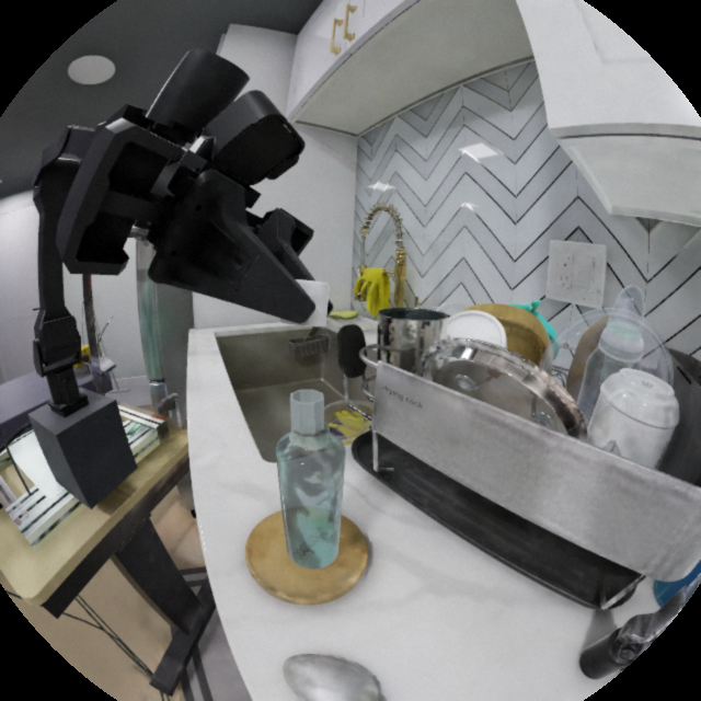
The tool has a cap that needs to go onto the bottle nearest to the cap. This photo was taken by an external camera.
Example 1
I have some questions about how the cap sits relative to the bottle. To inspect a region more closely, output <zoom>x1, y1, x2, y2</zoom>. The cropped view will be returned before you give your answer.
<zoom>220, 260, 400, 440</zoom>
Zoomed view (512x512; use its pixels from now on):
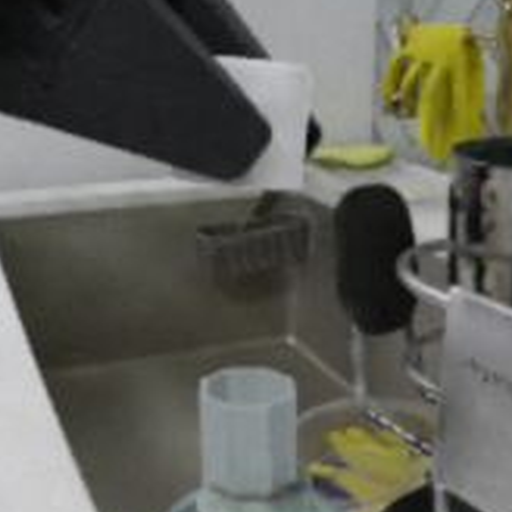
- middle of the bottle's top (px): (247, 387)
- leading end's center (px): (236, 182)
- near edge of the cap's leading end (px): (236, 187)
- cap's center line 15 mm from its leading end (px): (244, 98)
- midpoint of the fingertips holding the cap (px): (283, 161)
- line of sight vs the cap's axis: 86.2°
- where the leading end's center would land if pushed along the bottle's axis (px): (237, 363)
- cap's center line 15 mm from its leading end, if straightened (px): (237, 98)
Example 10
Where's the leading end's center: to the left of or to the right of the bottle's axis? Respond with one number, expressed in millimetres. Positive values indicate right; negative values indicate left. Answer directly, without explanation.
-2
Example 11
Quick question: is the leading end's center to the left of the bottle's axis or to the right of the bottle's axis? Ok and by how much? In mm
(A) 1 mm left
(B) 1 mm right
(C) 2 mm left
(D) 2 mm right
C
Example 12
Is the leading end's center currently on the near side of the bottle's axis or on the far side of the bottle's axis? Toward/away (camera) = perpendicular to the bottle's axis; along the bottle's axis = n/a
far side
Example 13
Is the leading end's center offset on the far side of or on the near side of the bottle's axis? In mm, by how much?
far side, 11 mm
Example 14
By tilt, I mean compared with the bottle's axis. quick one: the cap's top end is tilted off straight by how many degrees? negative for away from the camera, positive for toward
-7.4°
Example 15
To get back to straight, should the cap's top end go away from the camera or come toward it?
Toward
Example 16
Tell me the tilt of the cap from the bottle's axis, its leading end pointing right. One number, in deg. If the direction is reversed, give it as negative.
-4.8
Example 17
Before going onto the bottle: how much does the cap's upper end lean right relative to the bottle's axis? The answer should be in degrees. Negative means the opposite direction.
+4.8
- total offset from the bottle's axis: 11 mm
